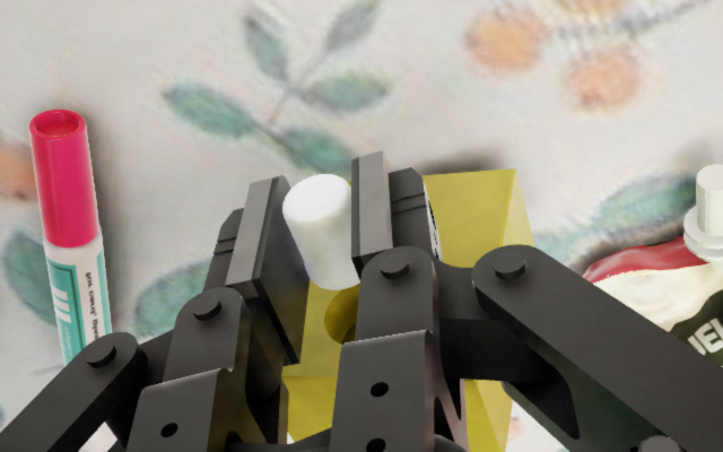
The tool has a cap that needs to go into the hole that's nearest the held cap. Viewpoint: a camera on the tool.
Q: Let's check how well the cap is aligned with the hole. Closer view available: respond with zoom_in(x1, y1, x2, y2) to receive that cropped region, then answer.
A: zoom_in(200, 80, 510, 390)
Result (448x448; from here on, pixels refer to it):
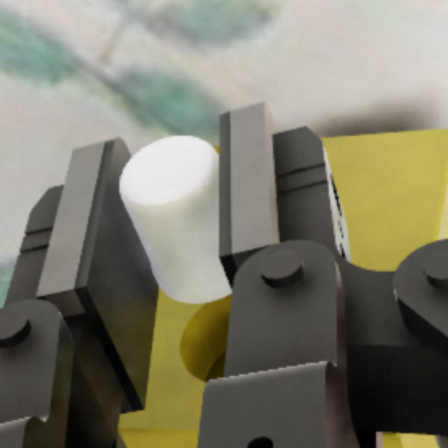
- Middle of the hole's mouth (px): [241, 333]
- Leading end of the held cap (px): [208, 261]
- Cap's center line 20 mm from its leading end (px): [165, 166]
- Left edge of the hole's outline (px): [182, 361]
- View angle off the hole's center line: 45°
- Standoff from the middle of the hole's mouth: 20.2 mm
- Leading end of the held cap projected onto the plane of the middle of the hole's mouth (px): [249, 347]
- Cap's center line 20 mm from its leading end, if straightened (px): [162, 161]
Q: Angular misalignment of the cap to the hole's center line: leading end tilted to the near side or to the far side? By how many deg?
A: Far side, 3°
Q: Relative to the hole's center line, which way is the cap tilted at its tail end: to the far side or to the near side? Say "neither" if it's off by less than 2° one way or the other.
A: Near side
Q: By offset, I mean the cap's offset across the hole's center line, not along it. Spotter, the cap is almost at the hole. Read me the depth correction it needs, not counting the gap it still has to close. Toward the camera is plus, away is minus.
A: -3.6 mm
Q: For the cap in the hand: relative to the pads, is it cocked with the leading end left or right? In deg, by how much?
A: 0°
